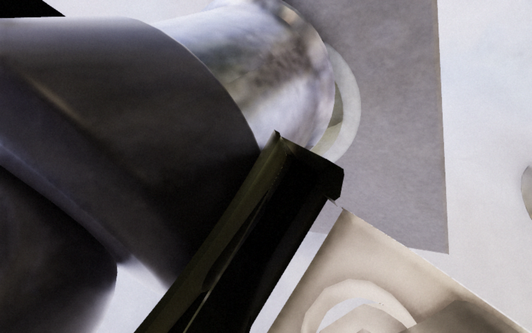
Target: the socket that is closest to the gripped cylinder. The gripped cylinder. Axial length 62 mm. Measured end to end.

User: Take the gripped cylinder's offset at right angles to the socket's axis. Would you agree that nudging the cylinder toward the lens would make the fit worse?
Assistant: Yes
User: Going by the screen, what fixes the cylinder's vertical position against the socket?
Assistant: Bring it lower
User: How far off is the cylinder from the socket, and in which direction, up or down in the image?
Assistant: 8.9 mm up
